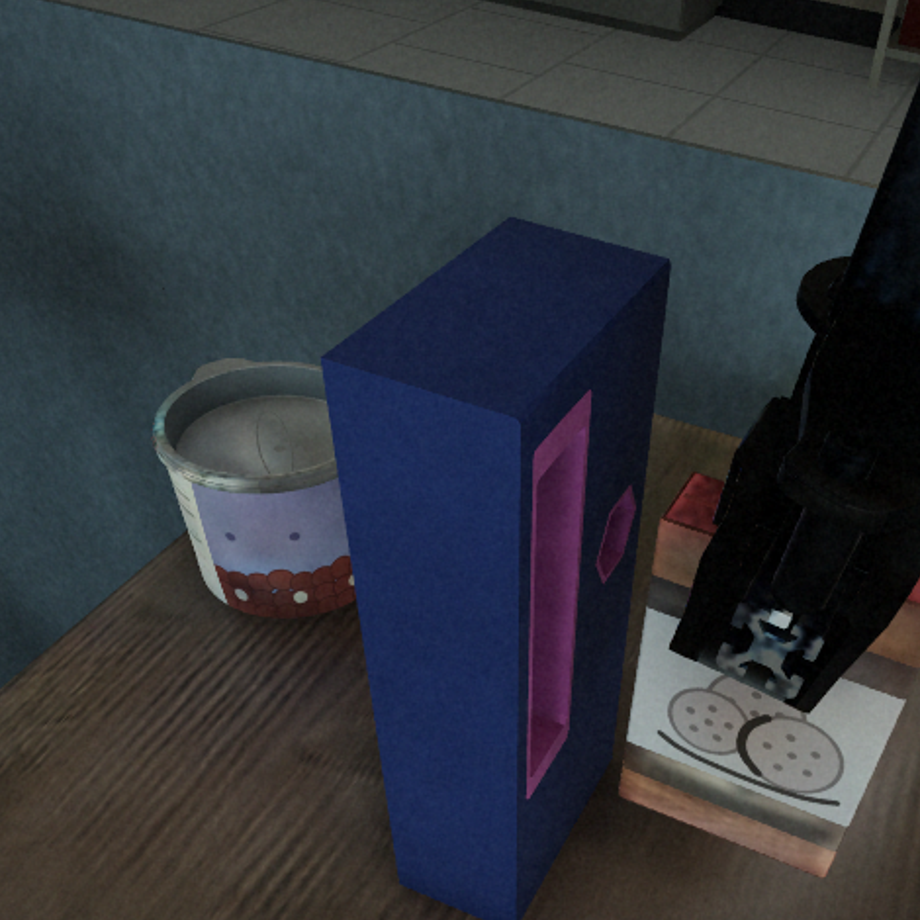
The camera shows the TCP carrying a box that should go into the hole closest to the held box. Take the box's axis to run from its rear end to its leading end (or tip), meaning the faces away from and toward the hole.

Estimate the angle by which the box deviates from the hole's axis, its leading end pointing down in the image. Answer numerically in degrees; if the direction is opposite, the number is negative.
-0.9
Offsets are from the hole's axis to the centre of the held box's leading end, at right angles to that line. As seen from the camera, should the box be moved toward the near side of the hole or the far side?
far
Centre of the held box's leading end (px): [650, 653]
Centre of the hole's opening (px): [554, 622]
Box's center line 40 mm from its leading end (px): [849, 727]
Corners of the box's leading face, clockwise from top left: [692, 468], [644, 749], [616, 799], [658, 518]
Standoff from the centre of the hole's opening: 20.8 mm
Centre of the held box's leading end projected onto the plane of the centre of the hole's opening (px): [552, 619]
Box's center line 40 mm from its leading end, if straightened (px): [850, 724]
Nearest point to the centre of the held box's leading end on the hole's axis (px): [651, 657]
